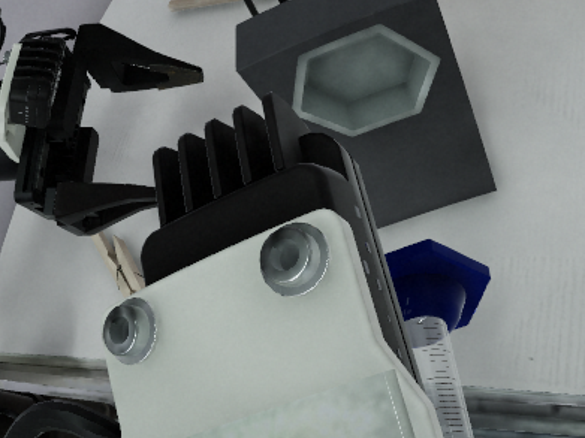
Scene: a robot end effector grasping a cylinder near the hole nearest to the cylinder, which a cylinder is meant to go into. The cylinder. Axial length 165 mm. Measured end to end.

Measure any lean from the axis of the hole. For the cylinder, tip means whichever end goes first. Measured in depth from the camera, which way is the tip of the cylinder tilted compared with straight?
Away from the camera
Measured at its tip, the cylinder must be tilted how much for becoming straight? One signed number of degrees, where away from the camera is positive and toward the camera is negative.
-11°
